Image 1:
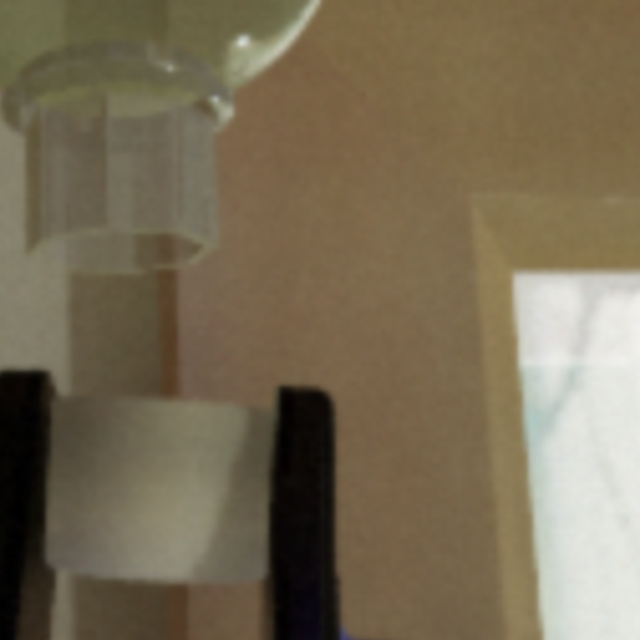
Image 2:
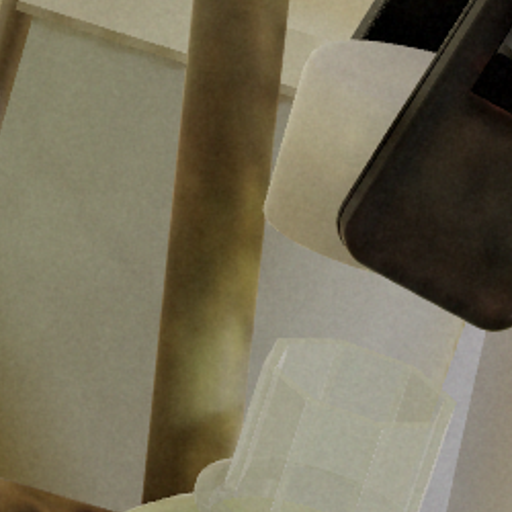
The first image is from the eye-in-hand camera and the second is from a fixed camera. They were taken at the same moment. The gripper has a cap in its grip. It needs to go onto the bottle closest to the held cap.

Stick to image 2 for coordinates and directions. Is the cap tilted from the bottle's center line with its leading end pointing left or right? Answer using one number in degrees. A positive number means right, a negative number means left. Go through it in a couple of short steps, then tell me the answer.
Leading end at [387, 243]
10 mm back along its center line: [411, 156]
If it were straight, that would be at [415, 159]
The difference has a component of 4.9 px left
At about 9.35 px/mm, that's 4.9 / 9.35 = 0.5 mm
Its rear end leans asin(0.5 / 10) = 3° that way, so its leading end points right
Final answer: 3
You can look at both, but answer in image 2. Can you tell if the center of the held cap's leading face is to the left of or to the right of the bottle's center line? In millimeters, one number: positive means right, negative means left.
-2.0
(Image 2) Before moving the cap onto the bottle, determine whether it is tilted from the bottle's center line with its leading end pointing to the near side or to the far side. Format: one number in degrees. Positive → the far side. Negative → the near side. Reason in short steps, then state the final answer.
If it were straight, the cap would be seen about 71° from end-on
It's seen about 75° from end-on
Its rear end leans 75 - 71 = 4° to the far side, so its leading end points to the near side
Final answer: -4
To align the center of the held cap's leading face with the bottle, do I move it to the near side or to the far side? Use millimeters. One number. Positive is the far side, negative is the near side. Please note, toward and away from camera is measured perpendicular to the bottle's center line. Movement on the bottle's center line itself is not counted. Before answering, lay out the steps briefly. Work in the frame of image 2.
Image 2: leading end at [387, 243], bottle at [360, 382]
Image 1: leading end at [165, 408], bottle at [122, 251]
Let g be the gap along the axis, d the offset away from image 2's camera, and s the offset to the right in image 2
s ≈ -2.0 mm
In image 2 it looks 15.2 mm out along the axis: 0.93 g + 0.36 d = 15.2
In image 1 it looks 4.7 mm across the axis (right is positive): -0.98 d + 0.2 s = 4.7
Solving: g = 18.4 mm, d = -5.2 mm
Final answer: 5.2
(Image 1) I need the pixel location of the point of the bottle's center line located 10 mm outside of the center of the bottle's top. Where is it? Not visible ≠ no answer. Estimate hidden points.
[124, 335]
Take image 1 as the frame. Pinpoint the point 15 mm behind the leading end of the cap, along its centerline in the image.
[157, 536]
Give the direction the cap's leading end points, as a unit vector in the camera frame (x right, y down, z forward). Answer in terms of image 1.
[0.06, -0.99, 0.14]
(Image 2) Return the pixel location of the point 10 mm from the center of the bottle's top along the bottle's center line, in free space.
[387, 302]
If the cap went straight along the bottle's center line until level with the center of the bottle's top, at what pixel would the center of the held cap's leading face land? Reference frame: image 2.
[338, 393]
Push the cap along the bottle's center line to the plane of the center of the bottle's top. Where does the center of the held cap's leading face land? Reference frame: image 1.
[160, 256]
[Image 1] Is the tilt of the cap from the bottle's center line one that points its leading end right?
yes
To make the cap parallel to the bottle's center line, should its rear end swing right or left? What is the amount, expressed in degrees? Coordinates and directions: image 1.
right, 5 degrees
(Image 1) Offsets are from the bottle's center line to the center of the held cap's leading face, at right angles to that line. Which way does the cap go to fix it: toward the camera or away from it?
Toward the camera, 3.1 mm.
